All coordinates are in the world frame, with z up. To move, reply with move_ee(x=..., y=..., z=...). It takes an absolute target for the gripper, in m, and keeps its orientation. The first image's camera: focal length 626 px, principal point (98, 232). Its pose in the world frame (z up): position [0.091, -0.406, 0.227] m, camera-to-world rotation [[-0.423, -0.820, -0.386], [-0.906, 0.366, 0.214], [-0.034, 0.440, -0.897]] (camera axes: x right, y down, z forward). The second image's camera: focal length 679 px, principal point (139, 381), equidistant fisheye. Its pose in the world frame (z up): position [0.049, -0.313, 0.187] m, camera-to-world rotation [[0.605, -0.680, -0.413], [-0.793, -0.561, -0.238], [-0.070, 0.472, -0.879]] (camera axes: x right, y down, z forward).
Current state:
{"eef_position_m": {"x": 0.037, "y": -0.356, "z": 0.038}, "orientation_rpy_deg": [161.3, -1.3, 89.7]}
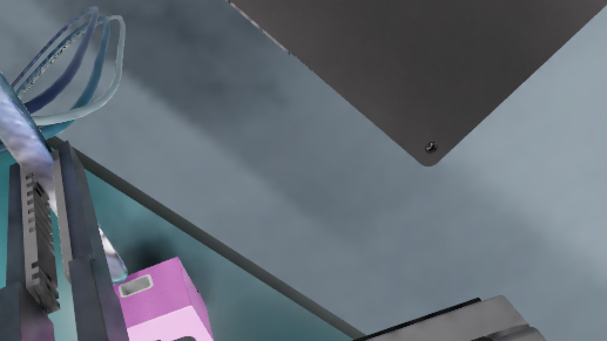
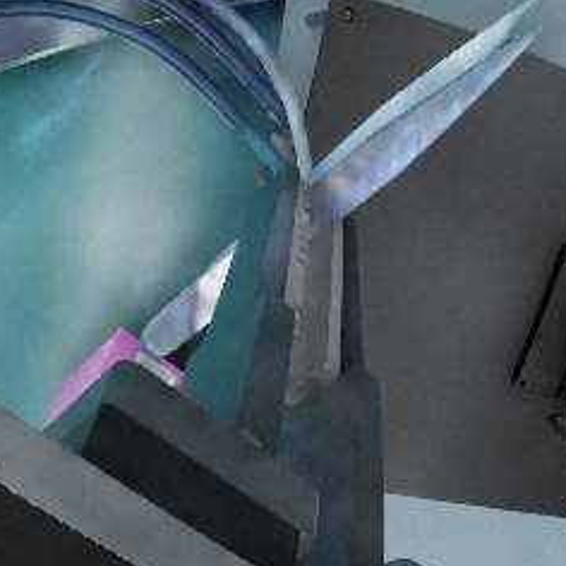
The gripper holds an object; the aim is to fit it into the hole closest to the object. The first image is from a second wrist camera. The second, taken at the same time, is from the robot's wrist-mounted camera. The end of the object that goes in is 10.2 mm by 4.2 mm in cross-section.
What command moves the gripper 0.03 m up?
move_ee(x=0.037, y=-0.356, z=0.068)

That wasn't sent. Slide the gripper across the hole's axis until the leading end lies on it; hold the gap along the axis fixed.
move_ee(x=0.035, y=-0.361, z=0.042)
